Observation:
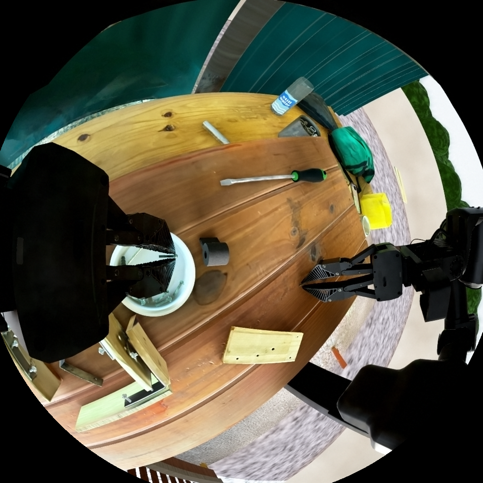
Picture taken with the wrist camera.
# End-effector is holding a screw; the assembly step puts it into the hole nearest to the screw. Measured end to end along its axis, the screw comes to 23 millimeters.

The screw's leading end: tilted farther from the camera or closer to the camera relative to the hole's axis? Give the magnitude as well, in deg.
Hard to tell from this view: somewhere between 23° closer and 13° farther. I'd look again from closer, or from another side.
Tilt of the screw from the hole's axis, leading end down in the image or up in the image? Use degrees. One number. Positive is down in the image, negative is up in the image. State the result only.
1
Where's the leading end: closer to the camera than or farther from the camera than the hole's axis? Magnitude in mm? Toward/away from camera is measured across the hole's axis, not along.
Can't tell exactly from this view: somewhere between 6.0 mm closer and 12.0 mm farther. A closer look or another angle would help.
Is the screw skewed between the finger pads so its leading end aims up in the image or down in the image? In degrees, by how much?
2° up
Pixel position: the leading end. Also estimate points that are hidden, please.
(177, 255)
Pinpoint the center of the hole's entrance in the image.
(205, 254)
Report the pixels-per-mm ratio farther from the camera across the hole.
0.2
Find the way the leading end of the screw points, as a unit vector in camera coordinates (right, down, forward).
[0.97, -0.03, 0.26]
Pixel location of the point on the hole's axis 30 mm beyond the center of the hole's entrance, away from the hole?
(180, 255)
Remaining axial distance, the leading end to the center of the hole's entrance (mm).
31.7 mm
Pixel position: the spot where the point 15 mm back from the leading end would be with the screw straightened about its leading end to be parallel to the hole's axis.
(165, 256)
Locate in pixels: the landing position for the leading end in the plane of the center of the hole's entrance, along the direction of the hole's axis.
(203, 254)
